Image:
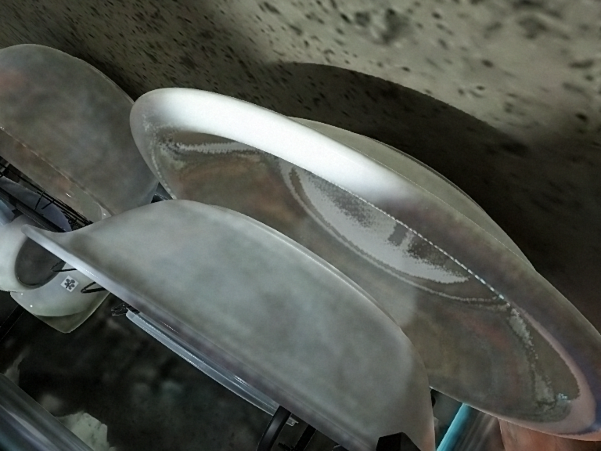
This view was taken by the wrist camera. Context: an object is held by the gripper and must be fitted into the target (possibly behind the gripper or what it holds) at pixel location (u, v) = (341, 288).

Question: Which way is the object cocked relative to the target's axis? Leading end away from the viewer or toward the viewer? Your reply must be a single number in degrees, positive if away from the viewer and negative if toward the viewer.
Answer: -0.4
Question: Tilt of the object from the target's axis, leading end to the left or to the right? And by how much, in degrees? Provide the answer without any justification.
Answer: 0.8° left
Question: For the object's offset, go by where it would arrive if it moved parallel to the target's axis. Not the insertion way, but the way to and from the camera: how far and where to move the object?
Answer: 16.7 mm farther from the camera
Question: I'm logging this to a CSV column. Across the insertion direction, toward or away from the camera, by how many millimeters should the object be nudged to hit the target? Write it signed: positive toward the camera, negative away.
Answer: -16.7
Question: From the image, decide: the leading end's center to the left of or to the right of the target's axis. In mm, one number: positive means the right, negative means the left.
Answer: -17.2
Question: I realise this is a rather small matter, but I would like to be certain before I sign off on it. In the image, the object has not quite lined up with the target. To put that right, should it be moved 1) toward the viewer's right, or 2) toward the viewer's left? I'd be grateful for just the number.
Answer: 1
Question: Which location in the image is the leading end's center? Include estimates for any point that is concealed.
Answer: [298, 276]
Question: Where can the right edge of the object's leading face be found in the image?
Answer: [402, 344]
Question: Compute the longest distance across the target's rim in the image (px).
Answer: 504
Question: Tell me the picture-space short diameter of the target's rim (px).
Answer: 121
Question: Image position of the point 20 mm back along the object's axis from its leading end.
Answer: [270, 319]
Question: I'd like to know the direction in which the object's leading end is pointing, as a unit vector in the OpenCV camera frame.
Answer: [0.54, -0.80, 0.27]
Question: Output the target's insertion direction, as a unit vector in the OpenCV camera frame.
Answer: [0.55, -0.79, 0.28]
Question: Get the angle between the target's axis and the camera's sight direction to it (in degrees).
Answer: 77.0
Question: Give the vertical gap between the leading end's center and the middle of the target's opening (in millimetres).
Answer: 9.6
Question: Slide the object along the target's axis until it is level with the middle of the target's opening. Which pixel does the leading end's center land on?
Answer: [311, 257]
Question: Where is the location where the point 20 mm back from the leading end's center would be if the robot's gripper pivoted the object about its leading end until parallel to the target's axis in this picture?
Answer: [270, 318]
